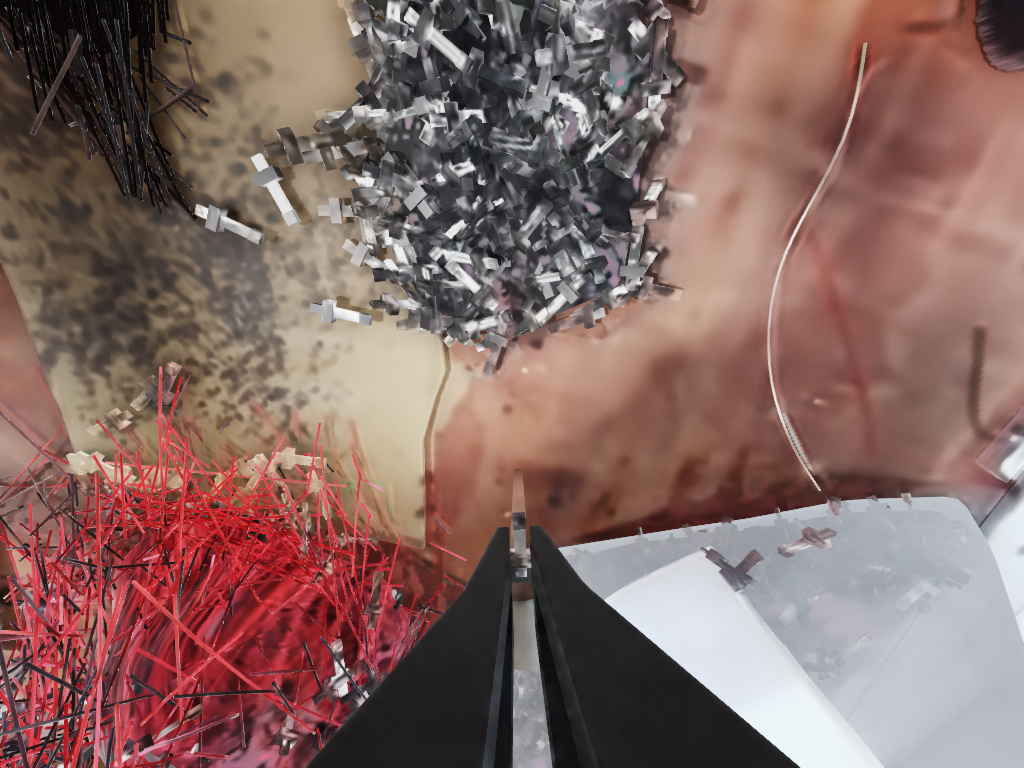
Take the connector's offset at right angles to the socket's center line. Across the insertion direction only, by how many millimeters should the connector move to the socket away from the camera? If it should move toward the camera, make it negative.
+2.3 mm

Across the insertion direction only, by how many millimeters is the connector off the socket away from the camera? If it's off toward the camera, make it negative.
-2.3 mm

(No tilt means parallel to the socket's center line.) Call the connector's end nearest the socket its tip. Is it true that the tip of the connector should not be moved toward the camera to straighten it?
Yes

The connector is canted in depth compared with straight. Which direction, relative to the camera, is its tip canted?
Toward the camera

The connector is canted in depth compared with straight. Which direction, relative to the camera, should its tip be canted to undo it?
Away from the camera
